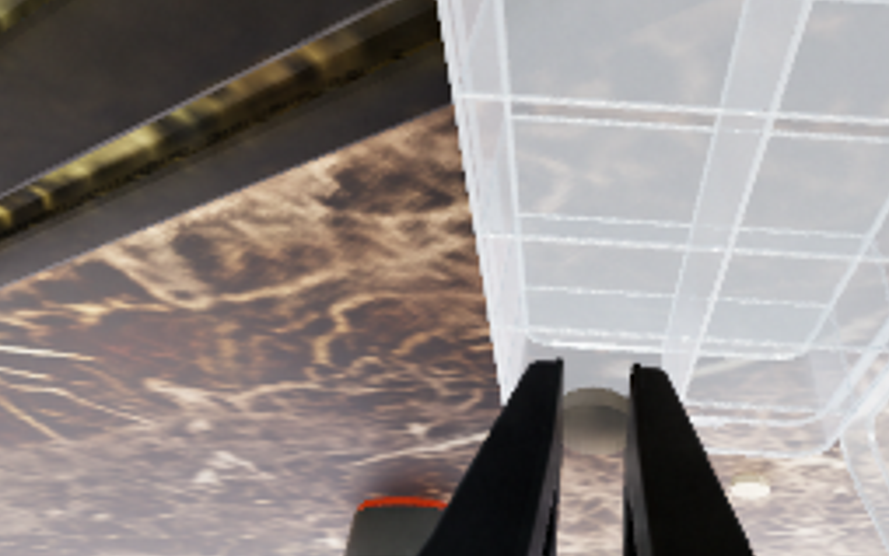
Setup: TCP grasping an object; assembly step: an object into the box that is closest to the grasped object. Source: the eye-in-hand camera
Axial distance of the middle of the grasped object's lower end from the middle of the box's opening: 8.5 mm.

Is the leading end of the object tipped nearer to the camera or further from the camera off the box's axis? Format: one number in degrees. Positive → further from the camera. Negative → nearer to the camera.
12
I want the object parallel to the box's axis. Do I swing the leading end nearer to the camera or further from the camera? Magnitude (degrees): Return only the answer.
12° nearer
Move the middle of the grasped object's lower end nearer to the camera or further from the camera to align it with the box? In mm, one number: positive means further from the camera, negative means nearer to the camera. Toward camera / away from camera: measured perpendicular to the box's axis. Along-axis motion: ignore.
-16.6
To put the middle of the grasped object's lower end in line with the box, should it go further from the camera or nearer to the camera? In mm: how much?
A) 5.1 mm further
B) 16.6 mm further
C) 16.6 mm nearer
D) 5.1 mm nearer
C
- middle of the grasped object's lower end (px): [596, 405]
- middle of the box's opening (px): [600, 292]
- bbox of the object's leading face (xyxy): [554, 379, 637, 429]
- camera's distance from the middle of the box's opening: 9.6 cm
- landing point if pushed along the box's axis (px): [599, 346]
